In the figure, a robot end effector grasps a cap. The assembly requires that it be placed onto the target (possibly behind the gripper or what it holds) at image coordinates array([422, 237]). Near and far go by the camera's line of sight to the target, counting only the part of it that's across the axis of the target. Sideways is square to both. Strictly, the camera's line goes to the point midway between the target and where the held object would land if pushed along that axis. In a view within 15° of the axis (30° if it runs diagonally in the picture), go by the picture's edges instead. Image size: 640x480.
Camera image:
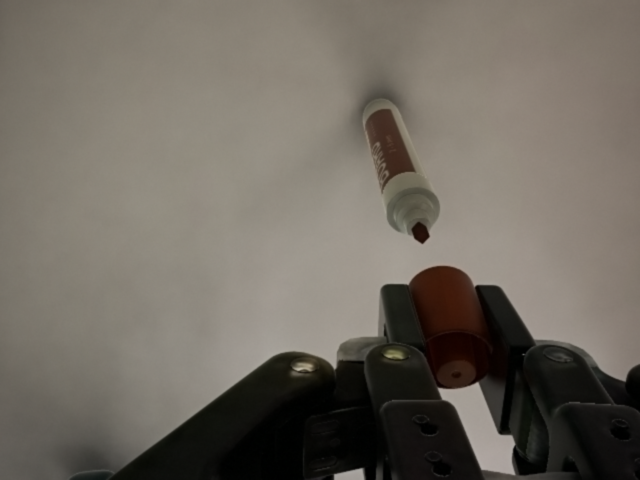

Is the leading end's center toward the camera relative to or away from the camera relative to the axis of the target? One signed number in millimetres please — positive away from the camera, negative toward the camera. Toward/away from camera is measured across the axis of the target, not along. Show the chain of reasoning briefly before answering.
Leading end at (439, 292), target at (422, 237)
Gap along the axis ≈ 26.5 mm
Pushed straight on, it lands at (422, 242)
Its miss has a component of 4.6 px away from the camera
Scale that way ≈ 2.78 px/mm
Offset = 4.6 / 2.78 = 1.7 mm
So: 1.7

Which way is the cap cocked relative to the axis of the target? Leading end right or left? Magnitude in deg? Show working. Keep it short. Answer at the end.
Leading end at (439, 292)
30 mm back along its center line: (456, 373)
If it were straight, that would be at (465, 368)
The difference has a component of 10.8 px left
At about 4.43 px/mm, that's 10.8 / 4.43 = 2.4 mm
Its back end leans asin(2.4 / 30) = 5° that way, so its leading end points right
So: Right, 5°

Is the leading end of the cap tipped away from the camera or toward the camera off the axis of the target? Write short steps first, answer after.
If it were straight, the cap would be seen about 37° from end-on
It's seen about 39° from end-on
Its back end leans 39 - 37 = 2° away from the camera, so its leading end points toward the camera
So: Toward

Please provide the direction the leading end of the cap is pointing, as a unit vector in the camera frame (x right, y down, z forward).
[0.03, -0.55, 0.83]

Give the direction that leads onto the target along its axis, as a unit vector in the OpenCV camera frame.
[-0.03, -0.50, 0.86]
